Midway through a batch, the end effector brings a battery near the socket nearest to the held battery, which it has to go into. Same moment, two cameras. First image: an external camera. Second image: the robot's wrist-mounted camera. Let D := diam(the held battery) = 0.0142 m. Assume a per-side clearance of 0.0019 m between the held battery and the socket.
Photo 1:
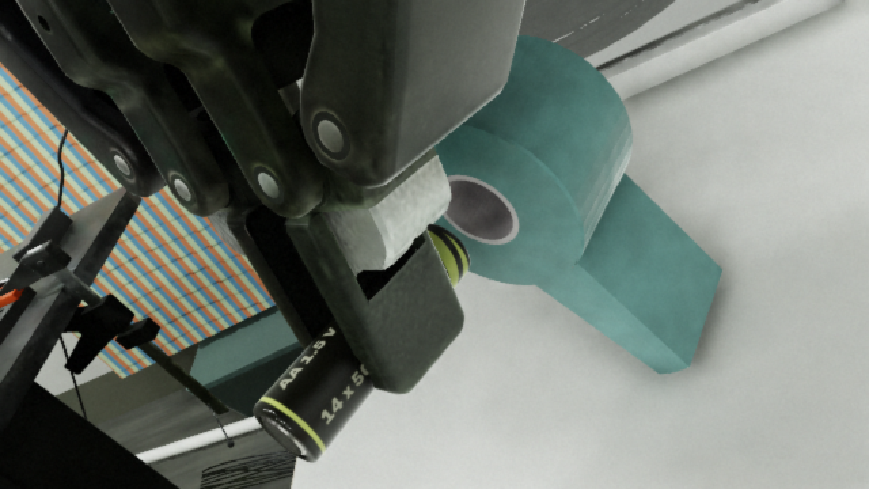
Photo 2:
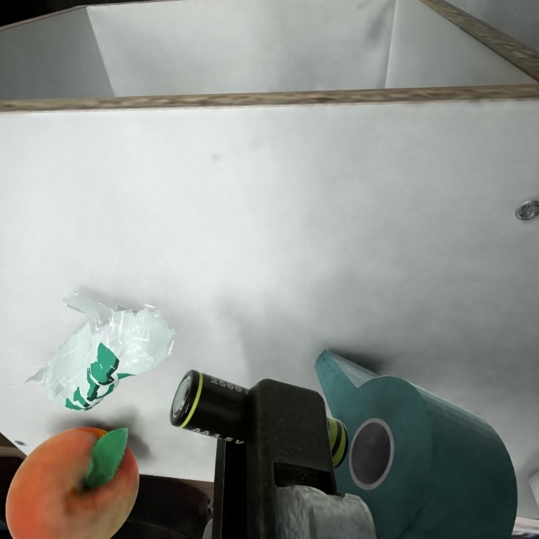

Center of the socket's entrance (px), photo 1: [475, 211]
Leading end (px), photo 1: [446, 244]
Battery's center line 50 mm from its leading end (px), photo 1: [285, 434]
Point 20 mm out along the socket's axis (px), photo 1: [431, 277]
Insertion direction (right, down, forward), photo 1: [0.48, -0.71, 0.52]
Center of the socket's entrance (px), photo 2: [369, 452]
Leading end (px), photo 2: [337, 445]
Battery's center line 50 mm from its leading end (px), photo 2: [182, 396]
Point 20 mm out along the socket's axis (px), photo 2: [316, 430]
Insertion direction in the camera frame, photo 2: [0.86, 0.45, 0.25]
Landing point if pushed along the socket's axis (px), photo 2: [369, 458]
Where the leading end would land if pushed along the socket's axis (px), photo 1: [473, 204]
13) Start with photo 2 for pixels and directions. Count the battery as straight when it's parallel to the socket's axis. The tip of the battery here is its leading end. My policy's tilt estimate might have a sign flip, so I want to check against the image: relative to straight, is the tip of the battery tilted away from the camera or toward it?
The tip is tilted away from the camera.
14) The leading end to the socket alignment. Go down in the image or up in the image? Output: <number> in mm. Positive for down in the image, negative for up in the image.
-1.8
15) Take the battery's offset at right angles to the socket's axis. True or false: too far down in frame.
True
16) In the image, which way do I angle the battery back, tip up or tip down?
Tip down
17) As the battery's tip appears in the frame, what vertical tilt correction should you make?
Tip tilted down
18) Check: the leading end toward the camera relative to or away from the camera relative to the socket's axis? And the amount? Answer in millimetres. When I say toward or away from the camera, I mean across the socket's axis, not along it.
Toward, 0.7 mm
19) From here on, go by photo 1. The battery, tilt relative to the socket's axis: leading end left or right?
Right
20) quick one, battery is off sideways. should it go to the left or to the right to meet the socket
to the right
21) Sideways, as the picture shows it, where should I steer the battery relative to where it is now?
Further right
